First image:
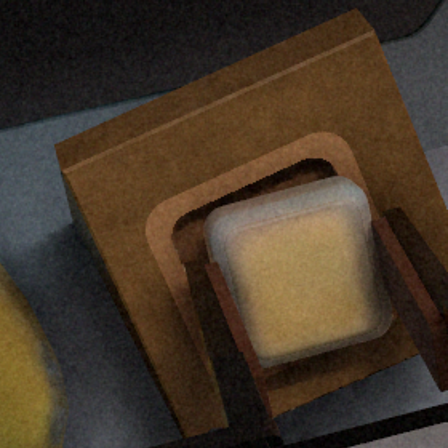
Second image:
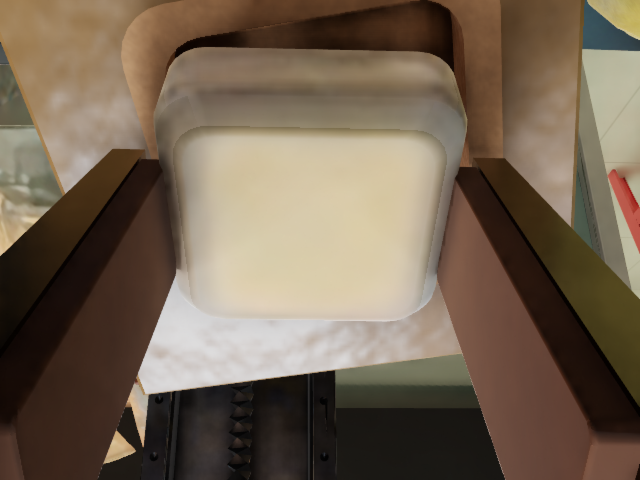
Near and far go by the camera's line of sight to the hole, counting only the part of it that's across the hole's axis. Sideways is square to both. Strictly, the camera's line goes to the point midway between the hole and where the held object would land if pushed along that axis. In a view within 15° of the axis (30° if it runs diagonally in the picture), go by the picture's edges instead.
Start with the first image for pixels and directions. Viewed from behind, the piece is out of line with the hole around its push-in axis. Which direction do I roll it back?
Counterclockwise
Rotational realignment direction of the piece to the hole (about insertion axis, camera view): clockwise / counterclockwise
counterclockwise
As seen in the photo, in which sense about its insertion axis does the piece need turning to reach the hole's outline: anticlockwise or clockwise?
anticlockwise
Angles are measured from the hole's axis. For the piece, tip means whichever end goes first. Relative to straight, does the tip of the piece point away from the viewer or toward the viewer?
away
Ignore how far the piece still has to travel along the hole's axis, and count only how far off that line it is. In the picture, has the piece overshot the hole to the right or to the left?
It has overshot to the right.
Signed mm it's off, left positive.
-2.4 mm
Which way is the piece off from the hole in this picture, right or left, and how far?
Right, 2.4 mm
